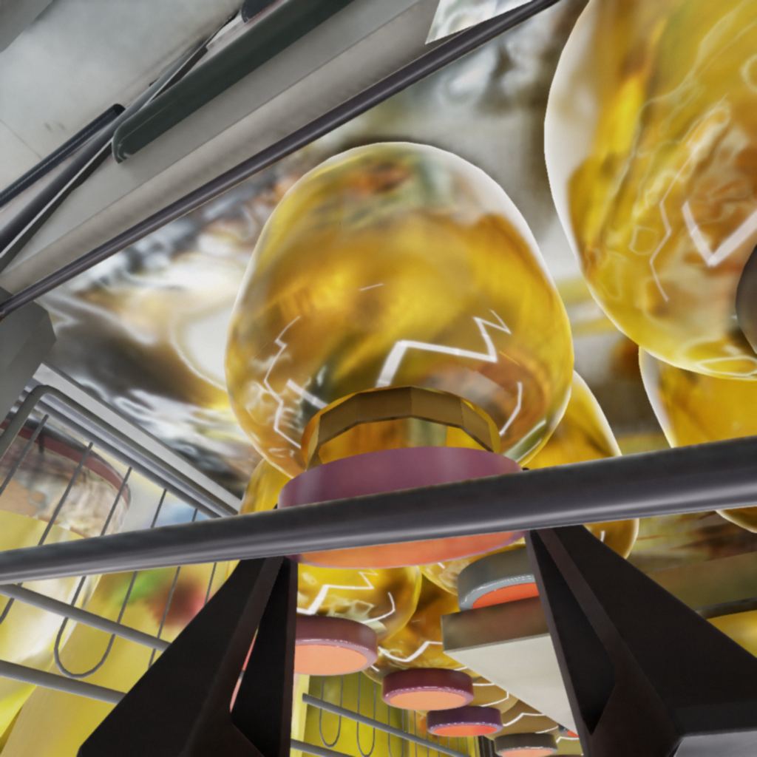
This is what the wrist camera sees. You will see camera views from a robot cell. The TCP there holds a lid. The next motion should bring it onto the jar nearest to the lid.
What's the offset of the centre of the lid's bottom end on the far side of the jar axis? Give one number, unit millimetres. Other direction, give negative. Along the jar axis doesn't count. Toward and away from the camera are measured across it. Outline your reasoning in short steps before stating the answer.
Leading end at [401, 494], jar at [401, 475]
Gap along the axis ≈ 12.2 mm
Pushed straight on, it lands at [400, 460]
Its miss has a component of 15.5 px towards the camera
Scale that way ≈ 1.76 px/mm
Offset = 15.5 / 1.76 = 8.8 mm
Final answer: -8.8

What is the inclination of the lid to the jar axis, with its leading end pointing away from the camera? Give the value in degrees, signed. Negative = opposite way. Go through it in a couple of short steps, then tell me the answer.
Leading end at [401, 494]
10 mm back along its center line: [405, 528]
If it were straight, that would be at [402, 525]
The difference has a component of 4.1 px away from the camera
At about 1.69 px/mm, that's 4.1 / 1.69 = 2.4 mm
Its tail end leans asin(2.4 / 10) = 14° that way, so its leading end points towards the camera
Final answer: -14

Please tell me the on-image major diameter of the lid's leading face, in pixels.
247 px

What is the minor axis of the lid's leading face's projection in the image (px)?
76 px

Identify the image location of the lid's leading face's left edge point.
[280, 506]

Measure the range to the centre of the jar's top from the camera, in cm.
16.7 cm
